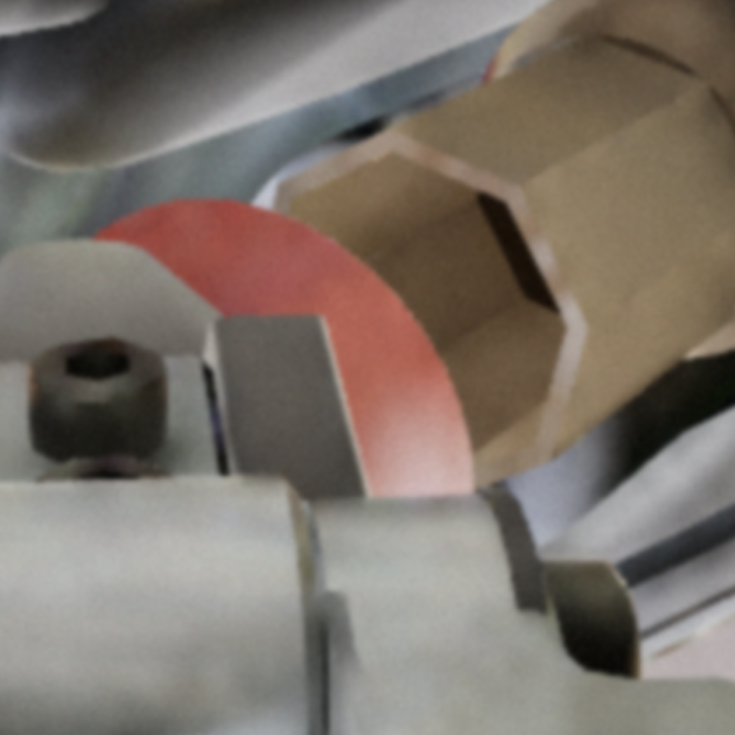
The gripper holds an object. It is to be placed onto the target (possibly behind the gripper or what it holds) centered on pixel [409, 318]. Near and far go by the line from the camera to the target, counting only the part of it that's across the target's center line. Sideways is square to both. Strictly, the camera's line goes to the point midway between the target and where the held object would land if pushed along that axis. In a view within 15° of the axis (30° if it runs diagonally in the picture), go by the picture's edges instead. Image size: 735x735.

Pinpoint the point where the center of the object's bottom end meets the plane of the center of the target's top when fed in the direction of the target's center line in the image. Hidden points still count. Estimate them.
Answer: (378, 349)
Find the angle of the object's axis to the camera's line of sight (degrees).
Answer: 39
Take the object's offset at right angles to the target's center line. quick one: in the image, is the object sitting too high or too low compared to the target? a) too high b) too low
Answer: b
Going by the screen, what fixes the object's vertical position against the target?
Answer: Bring it higher
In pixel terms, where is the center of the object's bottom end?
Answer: (251, 427)
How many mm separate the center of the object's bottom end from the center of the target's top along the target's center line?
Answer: 16.6 mm
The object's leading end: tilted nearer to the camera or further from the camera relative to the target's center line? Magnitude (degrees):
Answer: 0°
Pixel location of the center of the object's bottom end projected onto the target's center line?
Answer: (283, 394)
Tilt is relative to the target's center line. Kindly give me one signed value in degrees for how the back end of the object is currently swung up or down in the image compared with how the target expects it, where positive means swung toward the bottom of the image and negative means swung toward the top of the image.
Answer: +5°
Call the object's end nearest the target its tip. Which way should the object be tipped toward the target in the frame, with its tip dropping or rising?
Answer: dropping
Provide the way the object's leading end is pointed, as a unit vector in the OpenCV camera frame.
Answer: [0.50, -0.23, 0.84]
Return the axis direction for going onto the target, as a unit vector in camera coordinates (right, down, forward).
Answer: [0.54, -0.16, 0.82]
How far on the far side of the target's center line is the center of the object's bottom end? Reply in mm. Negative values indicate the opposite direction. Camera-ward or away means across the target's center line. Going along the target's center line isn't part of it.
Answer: 3.6
